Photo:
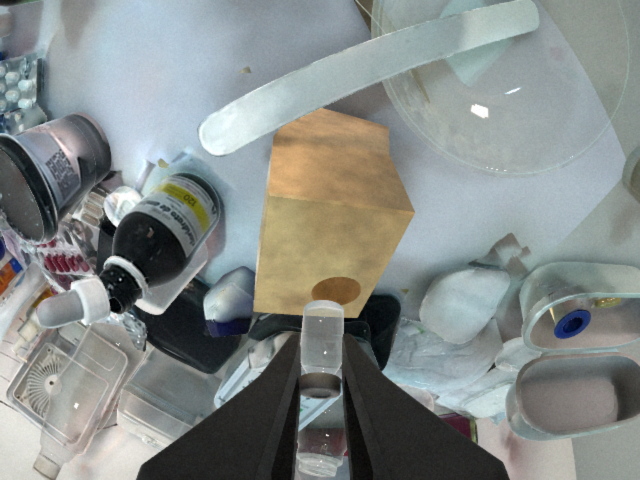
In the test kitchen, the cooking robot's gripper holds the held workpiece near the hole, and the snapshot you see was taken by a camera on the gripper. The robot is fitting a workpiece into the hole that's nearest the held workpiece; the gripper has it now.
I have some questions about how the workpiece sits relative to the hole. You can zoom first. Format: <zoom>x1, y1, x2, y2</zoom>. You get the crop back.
<zoom>230, 200, 430, 400</zoom>
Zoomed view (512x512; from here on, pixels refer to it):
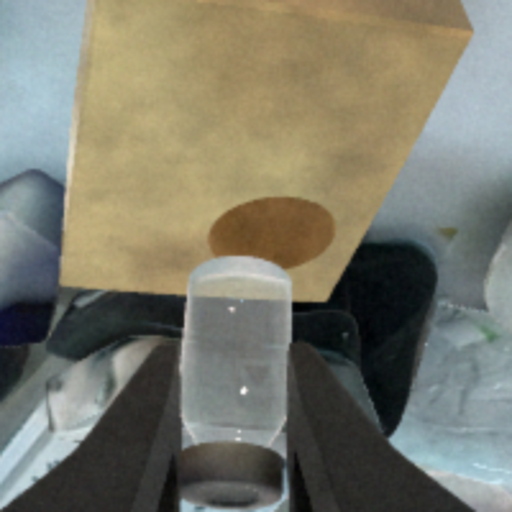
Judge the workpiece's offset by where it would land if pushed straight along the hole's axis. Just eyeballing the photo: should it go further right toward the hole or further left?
It should go further right.
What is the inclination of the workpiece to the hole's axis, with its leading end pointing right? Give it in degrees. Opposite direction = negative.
7
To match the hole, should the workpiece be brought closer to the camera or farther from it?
Farther
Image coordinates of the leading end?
[240, 285]
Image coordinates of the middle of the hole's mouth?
[272, 236]
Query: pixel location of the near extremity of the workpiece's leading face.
[235, 255]
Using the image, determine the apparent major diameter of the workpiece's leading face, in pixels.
103
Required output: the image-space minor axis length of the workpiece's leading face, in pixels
55
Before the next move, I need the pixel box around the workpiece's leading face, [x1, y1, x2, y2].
[188, 255, 291, 311]
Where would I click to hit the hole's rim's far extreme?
[275, 271]
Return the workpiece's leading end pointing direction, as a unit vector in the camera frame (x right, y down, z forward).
[0.05, -0.71, 0.71]
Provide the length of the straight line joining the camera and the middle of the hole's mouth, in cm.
14.1 cm
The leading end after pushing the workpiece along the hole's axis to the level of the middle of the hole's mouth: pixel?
[234, 223]
